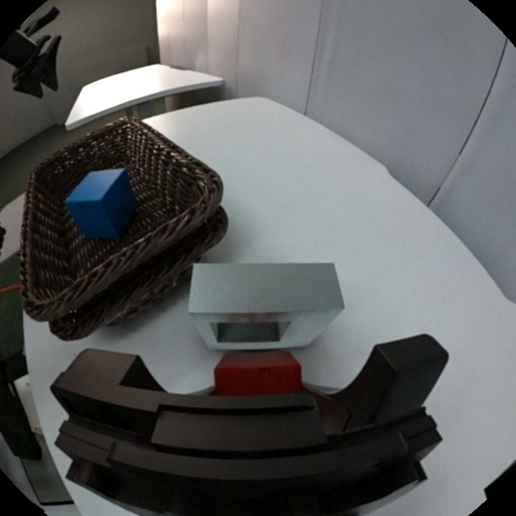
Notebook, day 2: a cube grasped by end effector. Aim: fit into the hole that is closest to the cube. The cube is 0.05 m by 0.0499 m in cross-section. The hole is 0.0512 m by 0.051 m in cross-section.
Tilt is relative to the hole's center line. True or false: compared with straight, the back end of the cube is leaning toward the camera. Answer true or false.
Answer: false
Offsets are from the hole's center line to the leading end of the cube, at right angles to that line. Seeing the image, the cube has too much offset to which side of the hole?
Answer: The right
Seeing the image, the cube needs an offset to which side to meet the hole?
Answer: The left
